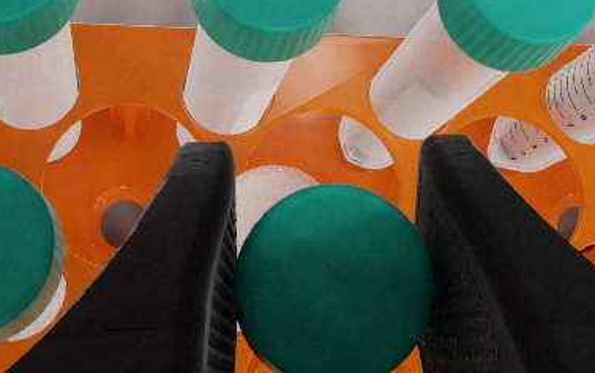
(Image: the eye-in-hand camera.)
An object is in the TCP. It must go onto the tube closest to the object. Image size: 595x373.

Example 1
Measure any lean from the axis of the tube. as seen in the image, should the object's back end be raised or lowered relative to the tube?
it should be raised.
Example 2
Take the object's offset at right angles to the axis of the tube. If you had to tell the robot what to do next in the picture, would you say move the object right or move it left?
I'd say move it left.
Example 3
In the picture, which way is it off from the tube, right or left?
right
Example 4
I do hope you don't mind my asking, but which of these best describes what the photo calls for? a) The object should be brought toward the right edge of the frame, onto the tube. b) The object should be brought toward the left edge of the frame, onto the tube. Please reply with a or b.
b
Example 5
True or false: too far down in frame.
True
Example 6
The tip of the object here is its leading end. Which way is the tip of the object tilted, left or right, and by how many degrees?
Right, 8.3 degrees
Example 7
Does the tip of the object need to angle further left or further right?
Further left
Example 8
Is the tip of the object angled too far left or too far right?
Too far right
